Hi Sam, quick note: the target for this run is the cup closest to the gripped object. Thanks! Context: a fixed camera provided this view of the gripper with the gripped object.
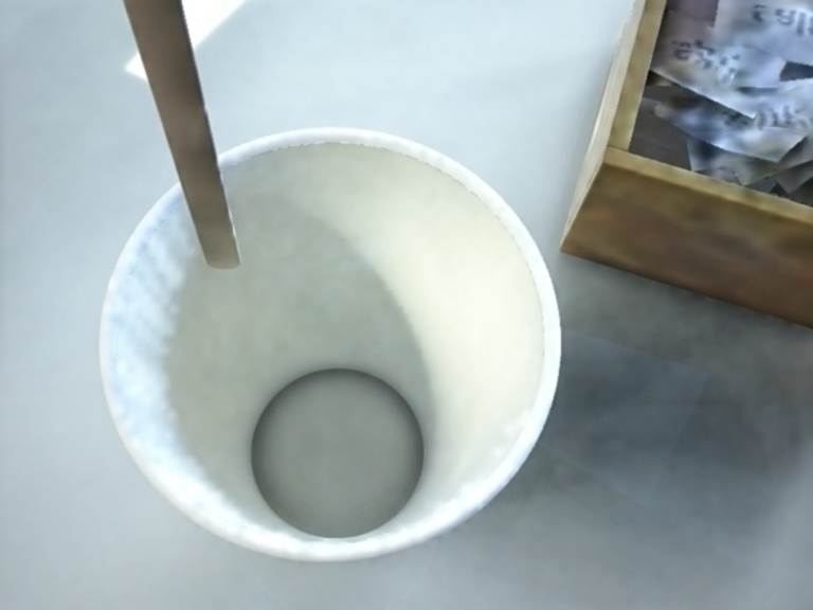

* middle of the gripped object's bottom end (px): x=225, y=266
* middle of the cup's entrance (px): x=333, y=323
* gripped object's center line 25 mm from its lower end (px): x=207, y=203
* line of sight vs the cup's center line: 20 degrees
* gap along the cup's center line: 6 mm
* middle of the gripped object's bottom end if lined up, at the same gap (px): x=333, y=312
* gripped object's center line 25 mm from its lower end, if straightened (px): x=206, y=204
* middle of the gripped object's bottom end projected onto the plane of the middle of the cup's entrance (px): x=228, y=279
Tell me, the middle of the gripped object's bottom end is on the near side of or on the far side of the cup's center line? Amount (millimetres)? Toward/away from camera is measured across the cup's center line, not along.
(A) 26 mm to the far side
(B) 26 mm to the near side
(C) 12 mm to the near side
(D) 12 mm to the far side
D
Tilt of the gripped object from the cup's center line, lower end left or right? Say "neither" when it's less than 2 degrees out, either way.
neither
